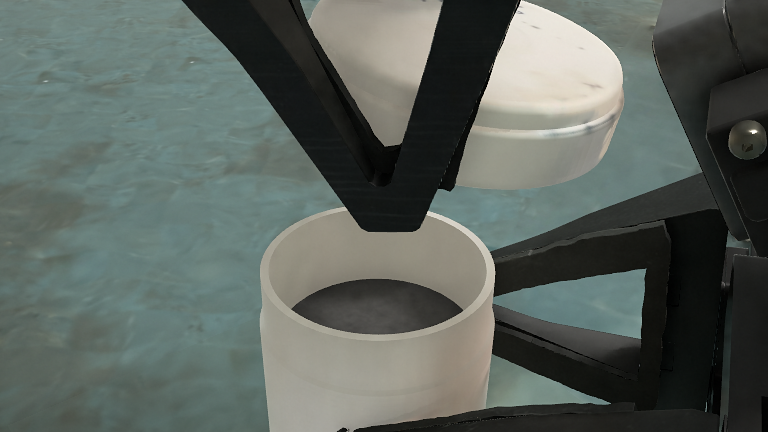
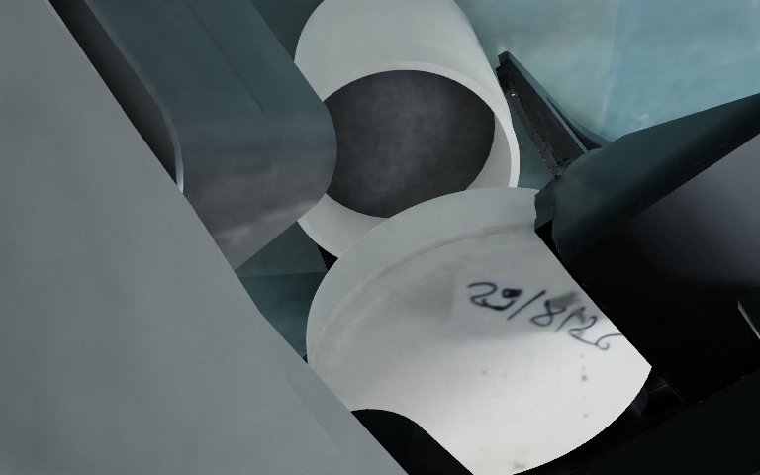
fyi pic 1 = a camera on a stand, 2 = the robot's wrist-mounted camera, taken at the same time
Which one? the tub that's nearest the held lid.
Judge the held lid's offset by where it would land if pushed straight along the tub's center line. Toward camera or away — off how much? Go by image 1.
1.4 mm toward the camera.
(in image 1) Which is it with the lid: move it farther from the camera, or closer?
Move it farther from the camera, 1.4 mm.
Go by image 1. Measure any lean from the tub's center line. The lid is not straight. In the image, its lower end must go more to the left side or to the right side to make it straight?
right
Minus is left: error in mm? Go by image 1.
14.7 mm
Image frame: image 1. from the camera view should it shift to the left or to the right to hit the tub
to the left
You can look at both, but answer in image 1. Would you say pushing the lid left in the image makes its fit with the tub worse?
No
